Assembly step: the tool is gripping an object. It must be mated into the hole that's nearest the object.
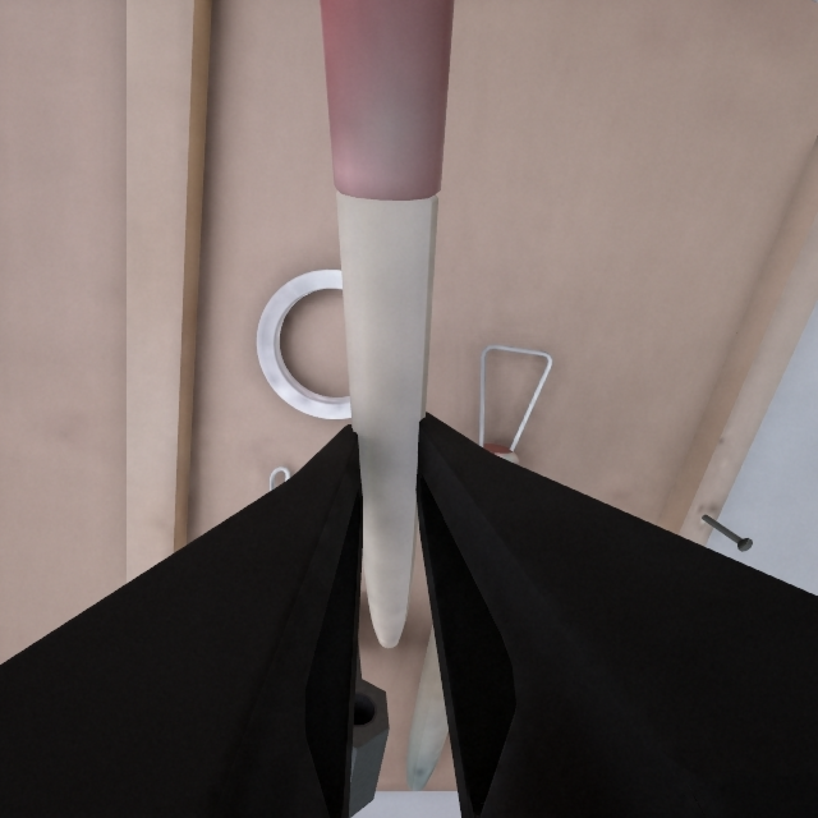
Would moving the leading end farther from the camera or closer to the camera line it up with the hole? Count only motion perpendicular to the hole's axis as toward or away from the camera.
Closer
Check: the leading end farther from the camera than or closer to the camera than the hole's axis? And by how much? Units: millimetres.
1 mm farther
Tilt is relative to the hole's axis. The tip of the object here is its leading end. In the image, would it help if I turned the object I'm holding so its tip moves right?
No
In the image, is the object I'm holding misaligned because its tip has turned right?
Yes
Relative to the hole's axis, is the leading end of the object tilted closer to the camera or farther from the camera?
Farther
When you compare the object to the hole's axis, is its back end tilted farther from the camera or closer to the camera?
Closer
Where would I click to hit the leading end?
[388, 640]
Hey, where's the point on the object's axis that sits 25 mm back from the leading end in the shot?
[388, 609]
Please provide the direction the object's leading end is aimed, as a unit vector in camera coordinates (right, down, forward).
[-0.03, 0.78, 0.63]
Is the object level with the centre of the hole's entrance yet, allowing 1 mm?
No
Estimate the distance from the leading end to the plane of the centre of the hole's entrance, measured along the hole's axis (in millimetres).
35
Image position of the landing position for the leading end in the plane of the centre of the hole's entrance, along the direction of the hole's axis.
[374, 710]
